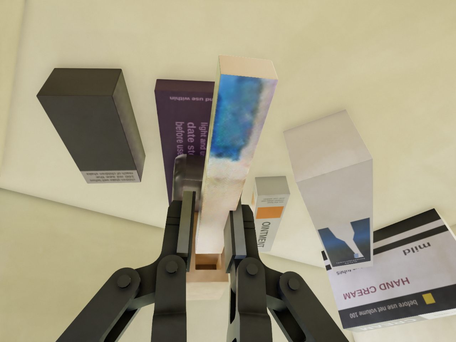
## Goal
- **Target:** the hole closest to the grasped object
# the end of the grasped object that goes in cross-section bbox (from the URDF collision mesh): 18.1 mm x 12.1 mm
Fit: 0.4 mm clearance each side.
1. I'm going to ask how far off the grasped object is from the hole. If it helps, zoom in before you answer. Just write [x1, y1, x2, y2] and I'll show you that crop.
[160, 190, 260, 290]
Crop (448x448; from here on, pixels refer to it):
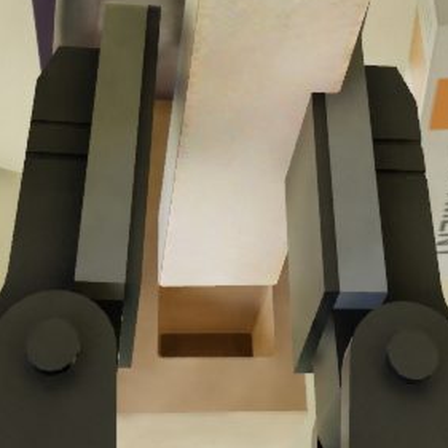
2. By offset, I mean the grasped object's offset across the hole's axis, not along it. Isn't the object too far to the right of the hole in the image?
No
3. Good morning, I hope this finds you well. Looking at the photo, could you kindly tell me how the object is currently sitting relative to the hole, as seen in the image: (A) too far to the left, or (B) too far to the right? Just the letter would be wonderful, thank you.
A
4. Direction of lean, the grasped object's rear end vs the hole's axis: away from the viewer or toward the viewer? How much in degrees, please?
0 degrees
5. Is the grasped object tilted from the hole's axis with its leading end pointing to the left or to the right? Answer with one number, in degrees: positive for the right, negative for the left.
1
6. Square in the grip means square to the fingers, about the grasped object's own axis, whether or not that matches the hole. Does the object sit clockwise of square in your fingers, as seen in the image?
No
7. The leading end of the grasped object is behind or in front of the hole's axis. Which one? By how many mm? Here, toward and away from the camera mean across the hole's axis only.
Behind, 3.7 mm
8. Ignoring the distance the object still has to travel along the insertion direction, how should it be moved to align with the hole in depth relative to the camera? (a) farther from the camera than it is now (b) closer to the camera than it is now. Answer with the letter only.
b
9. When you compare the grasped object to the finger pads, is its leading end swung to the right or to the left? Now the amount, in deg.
0 degrees
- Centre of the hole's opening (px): (216, 317)
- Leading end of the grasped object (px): (217, 249)
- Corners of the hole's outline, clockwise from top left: (158, 279), (271, 279), (275, 356), (157, 357)
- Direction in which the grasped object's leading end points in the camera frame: [-0.15, 0.64, 0.76]
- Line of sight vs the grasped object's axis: 25 degrees
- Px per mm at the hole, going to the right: 6.2
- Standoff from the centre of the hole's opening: 16.5 mm
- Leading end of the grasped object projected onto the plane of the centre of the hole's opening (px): (206, 291)
